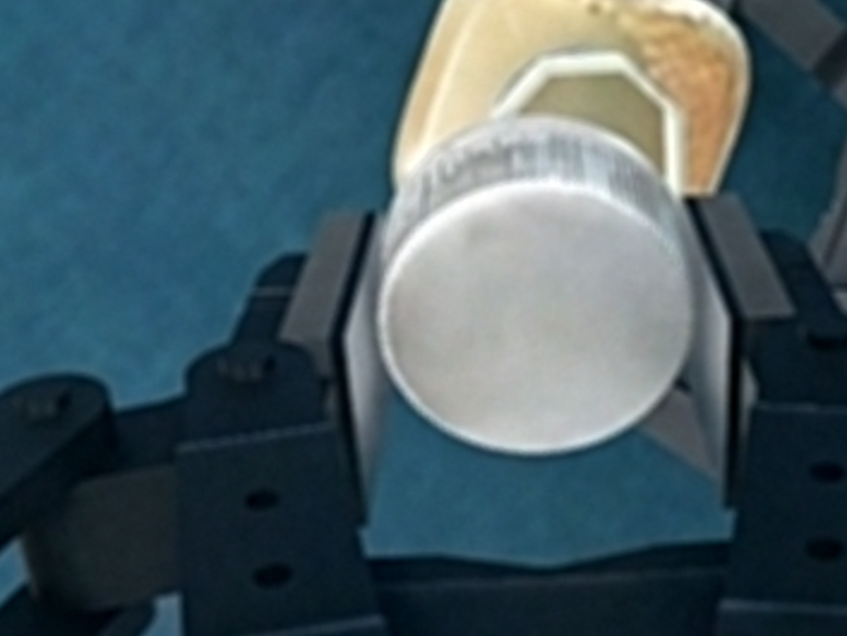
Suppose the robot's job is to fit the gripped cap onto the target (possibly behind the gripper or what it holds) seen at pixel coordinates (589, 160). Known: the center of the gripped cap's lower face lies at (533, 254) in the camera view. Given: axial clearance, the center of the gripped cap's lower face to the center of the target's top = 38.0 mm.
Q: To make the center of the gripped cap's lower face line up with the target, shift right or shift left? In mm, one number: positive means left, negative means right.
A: -9.4

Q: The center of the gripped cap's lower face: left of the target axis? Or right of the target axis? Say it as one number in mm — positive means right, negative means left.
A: -9.4

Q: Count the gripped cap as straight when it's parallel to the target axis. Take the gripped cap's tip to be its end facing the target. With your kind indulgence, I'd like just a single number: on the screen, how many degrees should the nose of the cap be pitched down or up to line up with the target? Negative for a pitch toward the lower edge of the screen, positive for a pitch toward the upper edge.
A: -14°

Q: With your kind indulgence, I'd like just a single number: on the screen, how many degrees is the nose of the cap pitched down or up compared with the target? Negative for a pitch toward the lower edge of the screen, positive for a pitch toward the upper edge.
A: +14°

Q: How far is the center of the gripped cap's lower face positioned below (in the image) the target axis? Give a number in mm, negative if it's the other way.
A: 5.5

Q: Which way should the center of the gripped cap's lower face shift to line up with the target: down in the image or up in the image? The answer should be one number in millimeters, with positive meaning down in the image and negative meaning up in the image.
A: -5.5

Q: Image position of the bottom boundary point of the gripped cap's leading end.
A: (532, 381)

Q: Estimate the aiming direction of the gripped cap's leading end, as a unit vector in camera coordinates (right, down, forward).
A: [0.00, -0.43, 0.90]

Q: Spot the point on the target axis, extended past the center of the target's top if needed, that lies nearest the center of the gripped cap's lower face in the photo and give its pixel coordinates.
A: (610, 210)

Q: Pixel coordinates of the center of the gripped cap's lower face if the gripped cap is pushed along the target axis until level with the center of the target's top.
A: (526, 195)

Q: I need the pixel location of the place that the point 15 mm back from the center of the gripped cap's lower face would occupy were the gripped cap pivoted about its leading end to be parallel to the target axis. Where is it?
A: (537, 285)
